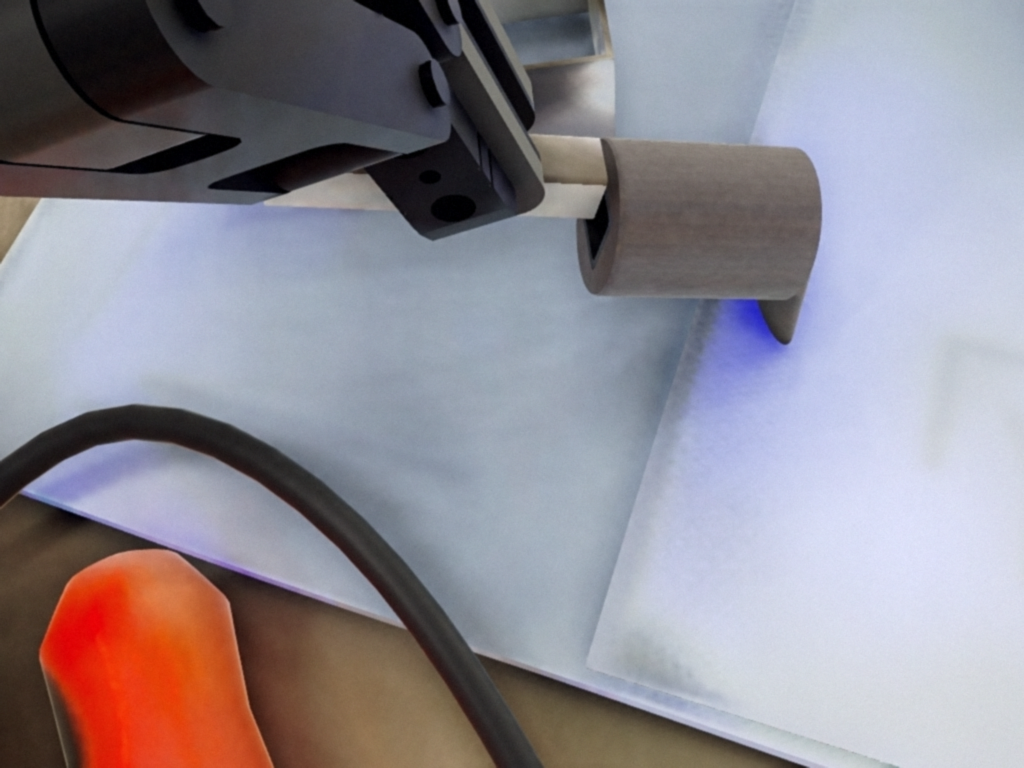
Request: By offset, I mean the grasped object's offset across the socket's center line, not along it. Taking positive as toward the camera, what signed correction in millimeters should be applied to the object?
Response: -5.7 mm
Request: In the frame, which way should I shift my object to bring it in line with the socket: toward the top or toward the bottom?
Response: bottom
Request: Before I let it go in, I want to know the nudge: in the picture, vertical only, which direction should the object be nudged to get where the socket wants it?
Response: Down
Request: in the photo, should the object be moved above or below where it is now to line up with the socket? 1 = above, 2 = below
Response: 2
